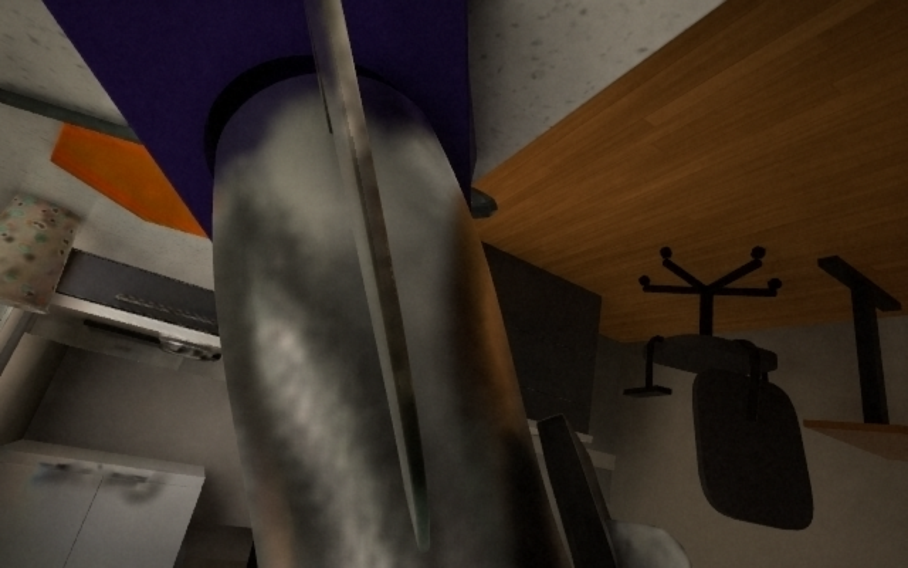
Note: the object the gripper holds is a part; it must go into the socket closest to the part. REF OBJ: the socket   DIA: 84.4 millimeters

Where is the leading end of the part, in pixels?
(334, 165)
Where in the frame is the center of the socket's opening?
(325, 165)
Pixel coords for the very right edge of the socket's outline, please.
(430, 166)
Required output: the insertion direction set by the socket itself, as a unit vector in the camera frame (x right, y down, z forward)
[-0.21, -0.77, 0.60]
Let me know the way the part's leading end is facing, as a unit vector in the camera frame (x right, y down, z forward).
[-0.28, -0.84, 0.47]
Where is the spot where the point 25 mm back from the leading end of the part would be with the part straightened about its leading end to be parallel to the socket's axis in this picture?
(338, 209)
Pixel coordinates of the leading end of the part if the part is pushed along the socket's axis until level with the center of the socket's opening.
(334, 154)
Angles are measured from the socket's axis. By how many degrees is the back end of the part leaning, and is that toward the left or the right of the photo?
6°, toward the right.
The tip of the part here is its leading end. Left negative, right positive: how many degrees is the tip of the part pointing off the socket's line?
-6°
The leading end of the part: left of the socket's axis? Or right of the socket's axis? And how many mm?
3.5 mm right
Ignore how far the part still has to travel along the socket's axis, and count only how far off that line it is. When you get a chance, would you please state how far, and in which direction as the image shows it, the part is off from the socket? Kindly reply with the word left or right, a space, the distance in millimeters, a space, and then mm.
right 3.5 mm
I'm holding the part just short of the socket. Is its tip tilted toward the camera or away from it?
Toward the camera.
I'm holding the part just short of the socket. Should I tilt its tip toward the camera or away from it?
Away from the camera.
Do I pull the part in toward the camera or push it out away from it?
Push it out away from the camera, 4.9 mm.
